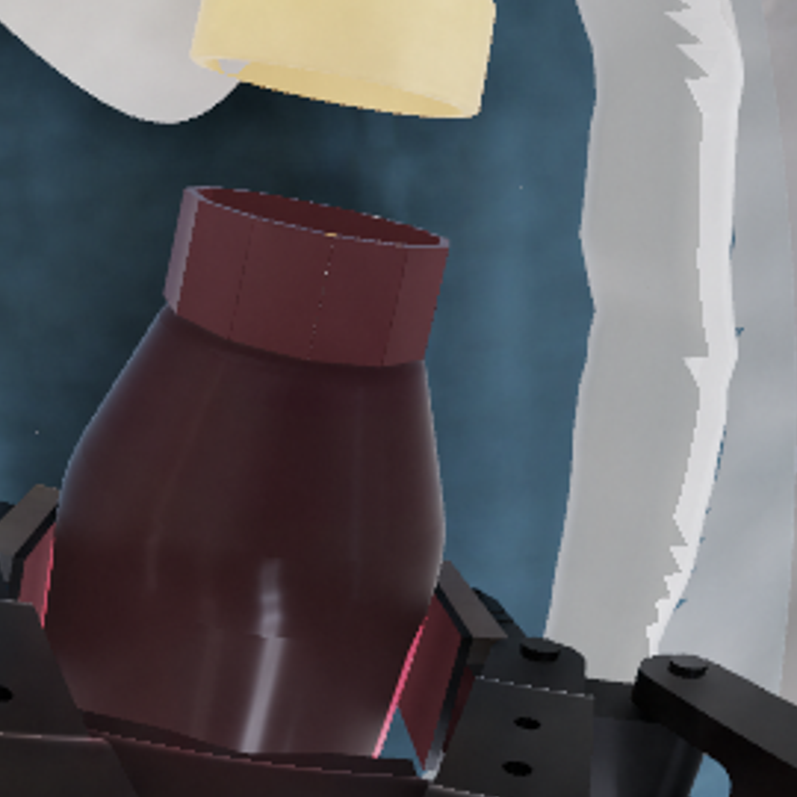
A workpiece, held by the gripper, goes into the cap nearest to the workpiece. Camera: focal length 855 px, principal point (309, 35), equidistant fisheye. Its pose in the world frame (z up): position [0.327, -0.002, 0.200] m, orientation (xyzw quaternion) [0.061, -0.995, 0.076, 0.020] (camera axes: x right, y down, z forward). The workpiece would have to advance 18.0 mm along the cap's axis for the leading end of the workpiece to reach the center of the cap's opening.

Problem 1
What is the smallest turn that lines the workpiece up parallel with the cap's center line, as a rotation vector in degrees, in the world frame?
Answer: [3, 0, 0]
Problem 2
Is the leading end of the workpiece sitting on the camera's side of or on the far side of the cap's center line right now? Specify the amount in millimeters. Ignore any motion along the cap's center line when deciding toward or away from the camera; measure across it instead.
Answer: Hard to tell from this view: probably between 12.0 mm to the camera's side and 7.0 mm to the far side. A closer look or another angle would help.
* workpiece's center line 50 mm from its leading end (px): (248, 537)
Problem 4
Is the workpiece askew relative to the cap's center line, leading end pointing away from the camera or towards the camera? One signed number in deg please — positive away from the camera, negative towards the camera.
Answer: -3
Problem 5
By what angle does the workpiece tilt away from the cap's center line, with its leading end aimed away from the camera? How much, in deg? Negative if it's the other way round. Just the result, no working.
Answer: -3
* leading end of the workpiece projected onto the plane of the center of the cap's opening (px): (344, 86)
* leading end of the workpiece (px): (319, 215)
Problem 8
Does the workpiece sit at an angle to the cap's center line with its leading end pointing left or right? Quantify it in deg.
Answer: right, 1°
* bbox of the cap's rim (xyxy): [206, 59, 463, 116]
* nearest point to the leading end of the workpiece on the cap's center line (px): (308, 210)
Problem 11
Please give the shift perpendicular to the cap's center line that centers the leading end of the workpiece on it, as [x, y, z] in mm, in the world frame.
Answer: [1.1, -0.1, -7.6]
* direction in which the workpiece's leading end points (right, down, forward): [0.21, -0.97, 0.10]
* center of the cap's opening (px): (332, 89)
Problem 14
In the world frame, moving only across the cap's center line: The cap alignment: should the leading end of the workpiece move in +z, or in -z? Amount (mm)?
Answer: Hard to tell from this view: probably between 15.0 mm -z and 1.0 mm +z. I'd look again from closer, or from another side.
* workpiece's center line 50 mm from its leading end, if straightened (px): (250, 546)
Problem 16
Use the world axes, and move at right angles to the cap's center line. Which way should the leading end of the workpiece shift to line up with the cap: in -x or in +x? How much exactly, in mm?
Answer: +x, 1.1 mm
